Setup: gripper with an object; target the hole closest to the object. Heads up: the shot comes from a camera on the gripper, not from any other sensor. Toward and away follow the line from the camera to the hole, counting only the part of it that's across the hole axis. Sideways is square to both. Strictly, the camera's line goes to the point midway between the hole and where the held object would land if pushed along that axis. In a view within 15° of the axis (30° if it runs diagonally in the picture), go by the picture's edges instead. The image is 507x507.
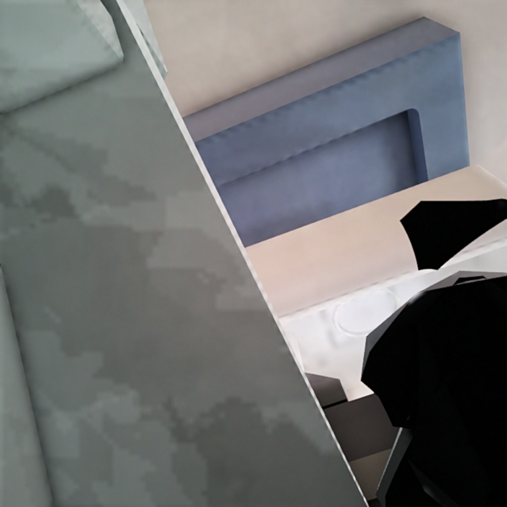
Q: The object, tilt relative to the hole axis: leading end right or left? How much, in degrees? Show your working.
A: Leading end at [364, 307]
10 mm back along its center line: [374, 328]
If it were straight, that would be at [374, 328]
The difference has a component of 0.3 px right
At about 3.1 px/mm, that's 0.3 / 3.1 = 0.1 mm
Its back end leans asin(0.1 / 10) = 1° that way, so its leading end points left
So: 1° left
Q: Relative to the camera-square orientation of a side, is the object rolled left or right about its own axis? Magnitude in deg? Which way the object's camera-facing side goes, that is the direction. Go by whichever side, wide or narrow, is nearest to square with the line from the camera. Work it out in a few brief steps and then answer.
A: Across its leading end, its midline runs from [249, 347] to [483, 266]
Square to the camera, that would run from [255, 356] to [482, 254]
So it's rolled about 8° right
So: 8° right
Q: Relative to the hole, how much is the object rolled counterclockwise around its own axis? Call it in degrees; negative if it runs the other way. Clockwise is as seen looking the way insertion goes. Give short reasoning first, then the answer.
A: Across its leading end, its midline runs from [249, 347] to [483, 266]
Matched to the hole, that would run from [250, 349] to [483, 263]
So it's rolled about 2° clockwise
So: -2
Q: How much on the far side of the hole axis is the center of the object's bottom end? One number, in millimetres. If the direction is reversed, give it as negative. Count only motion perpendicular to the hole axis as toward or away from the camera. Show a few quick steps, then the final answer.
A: Leading end at [364, 307], hole at [322, 252]
Gap along the axis ≈ 28.1 mm
Pushed straight in, it lands at [340, 258]
Its miss has a component of 12.2 px away from the camera
Scale that way ≈ 1.95 px/mm
Offset = 12.2 / 1.95 = 6.3 mm
So: 6.3
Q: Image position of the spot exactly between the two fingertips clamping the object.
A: [245, 373]
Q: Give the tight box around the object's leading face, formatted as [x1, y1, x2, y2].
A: [204, 159, 485, 410]
